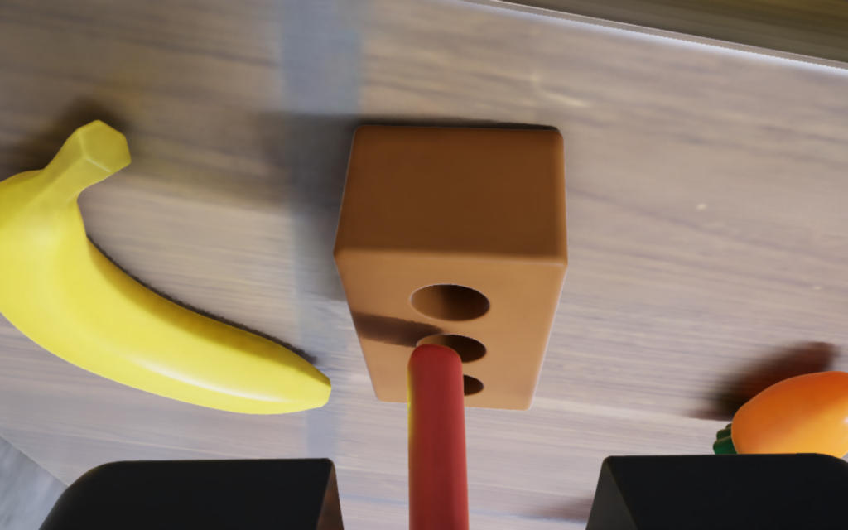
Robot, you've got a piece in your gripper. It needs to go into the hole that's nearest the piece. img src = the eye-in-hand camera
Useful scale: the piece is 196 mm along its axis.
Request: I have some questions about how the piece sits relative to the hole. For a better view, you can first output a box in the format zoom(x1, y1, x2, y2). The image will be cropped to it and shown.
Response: zoom(290, 180, 640, 530)
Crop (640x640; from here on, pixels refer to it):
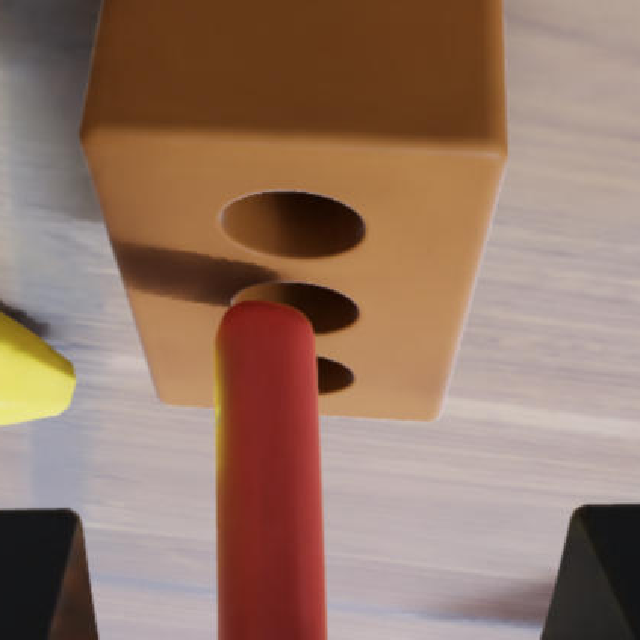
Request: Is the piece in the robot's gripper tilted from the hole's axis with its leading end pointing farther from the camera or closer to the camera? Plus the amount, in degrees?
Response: 10 degrees farther
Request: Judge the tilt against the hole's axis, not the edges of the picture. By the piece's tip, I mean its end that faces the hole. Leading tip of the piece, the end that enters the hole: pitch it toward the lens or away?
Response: Toward the lens
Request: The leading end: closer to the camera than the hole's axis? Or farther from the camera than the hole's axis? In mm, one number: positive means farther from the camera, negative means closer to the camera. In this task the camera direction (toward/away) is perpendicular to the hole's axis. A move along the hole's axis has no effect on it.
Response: -6.9
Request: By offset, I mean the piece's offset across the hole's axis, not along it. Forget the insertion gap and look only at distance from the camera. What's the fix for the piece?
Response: Move it away from the camera.
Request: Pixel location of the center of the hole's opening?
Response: (294, 310)
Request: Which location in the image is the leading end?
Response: (263, 313)
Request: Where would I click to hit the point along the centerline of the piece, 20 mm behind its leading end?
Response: (256, 432)
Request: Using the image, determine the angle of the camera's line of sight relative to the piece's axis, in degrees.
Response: 56
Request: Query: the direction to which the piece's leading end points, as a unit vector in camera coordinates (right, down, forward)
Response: [0.06, -0.75, 0.66]
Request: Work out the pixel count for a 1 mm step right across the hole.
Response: 6.4
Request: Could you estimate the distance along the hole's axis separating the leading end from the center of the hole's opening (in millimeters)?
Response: 4.2
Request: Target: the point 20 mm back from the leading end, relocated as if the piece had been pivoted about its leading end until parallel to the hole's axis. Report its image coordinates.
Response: (253, 442)
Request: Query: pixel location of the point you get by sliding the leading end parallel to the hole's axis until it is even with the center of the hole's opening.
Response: (265, 288)
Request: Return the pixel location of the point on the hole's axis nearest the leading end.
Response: (292, 334)
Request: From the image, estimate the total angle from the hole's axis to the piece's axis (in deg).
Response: 10
